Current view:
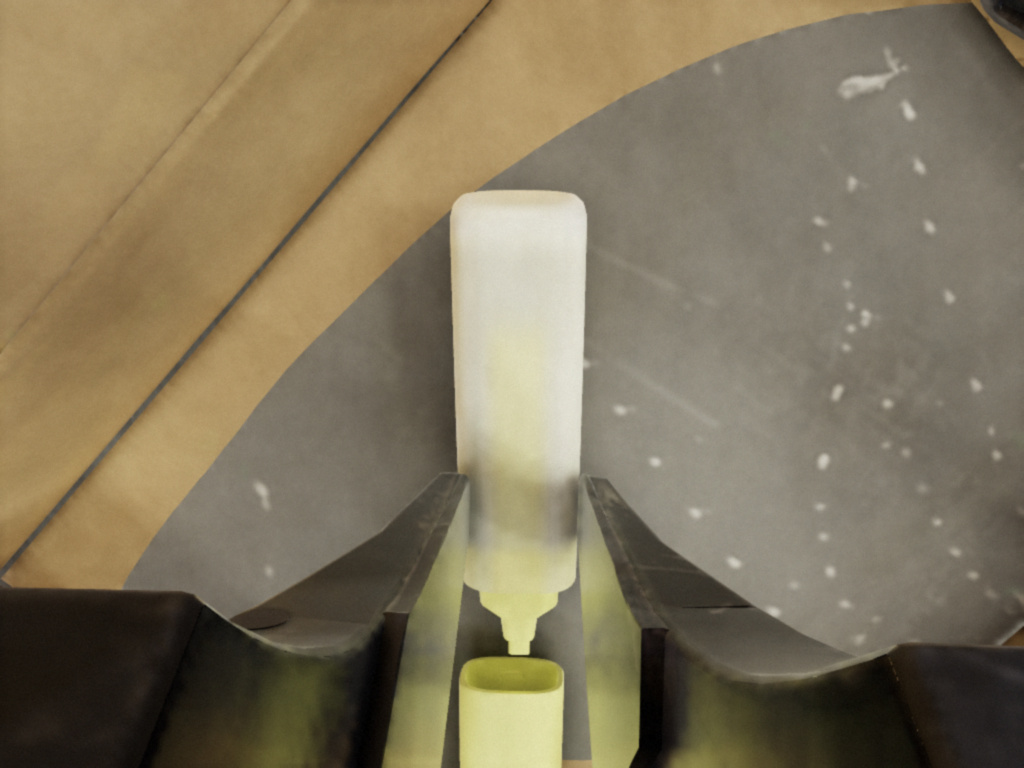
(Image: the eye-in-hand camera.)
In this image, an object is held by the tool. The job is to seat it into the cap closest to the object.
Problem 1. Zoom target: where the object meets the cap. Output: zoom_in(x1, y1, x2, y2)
zoom_in(350, 498, 620, 768)
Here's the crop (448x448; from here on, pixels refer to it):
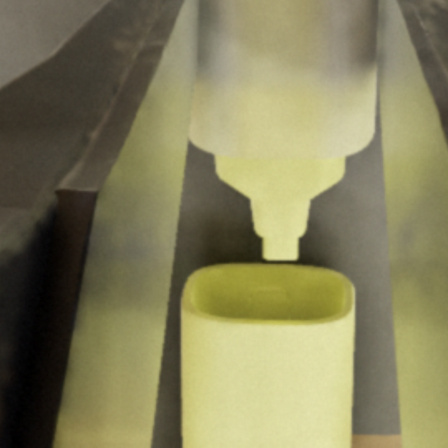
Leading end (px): [280, 257]

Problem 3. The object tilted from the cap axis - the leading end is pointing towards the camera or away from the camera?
Away

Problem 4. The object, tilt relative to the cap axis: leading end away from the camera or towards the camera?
Away
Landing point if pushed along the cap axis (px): [279, 309]
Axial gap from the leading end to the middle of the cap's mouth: 8 mm
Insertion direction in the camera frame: [-0.01, 0.99, 0.16]
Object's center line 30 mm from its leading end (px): [280, 72]

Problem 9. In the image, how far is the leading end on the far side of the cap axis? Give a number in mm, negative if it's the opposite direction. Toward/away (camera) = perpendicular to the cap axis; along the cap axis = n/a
-4

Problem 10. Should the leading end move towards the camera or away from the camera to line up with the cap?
Away

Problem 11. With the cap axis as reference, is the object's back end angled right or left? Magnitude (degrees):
Left, 1°
